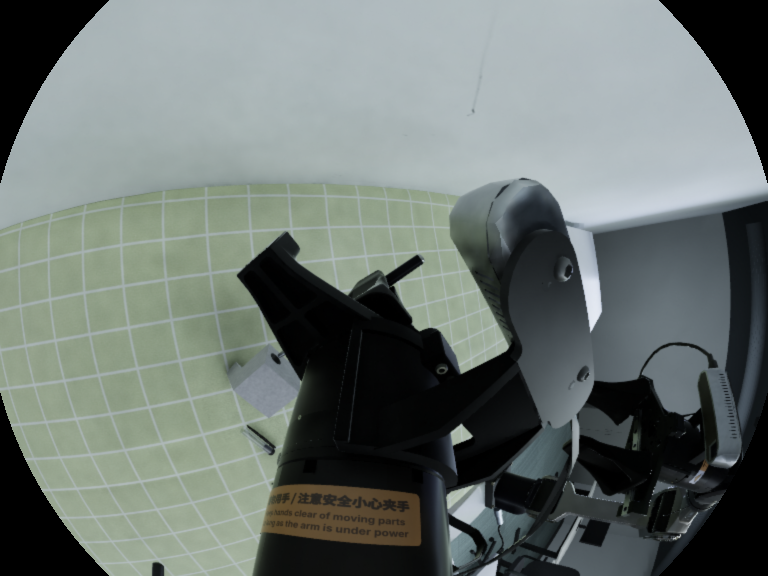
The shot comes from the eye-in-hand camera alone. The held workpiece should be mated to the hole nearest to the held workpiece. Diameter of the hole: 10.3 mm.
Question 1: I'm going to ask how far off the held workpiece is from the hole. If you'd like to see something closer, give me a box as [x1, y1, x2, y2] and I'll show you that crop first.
[220, 300, 320, 400]
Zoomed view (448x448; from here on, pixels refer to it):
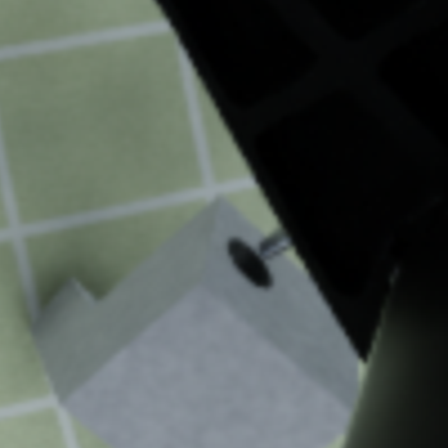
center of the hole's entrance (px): (249, 263)
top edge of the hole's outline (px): (231, 241)

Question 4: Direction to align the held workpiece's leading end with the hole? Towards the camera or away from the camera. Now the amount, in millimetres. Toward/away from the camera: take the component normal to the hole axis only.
away, 0.2 mm
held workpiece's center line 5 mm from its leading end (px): (282, 238)
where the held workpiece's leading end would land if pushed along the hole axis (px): (249, 264)
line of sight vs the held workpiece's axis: 60 degrees

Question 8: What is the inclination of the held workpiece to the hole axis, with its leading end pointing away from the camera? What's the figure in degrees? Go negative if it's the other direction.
8
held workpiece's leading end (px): (263, 252)
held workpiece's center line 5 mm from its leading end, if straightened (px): (282, 235)
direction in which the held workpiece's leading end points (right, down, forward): [-0.82, 0.56, 0.07]
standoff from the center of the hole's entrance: 3.6 mm
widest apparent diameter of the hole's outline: 58 px
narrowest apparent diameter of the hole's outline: 22 px
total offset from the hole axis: 0.2 mm
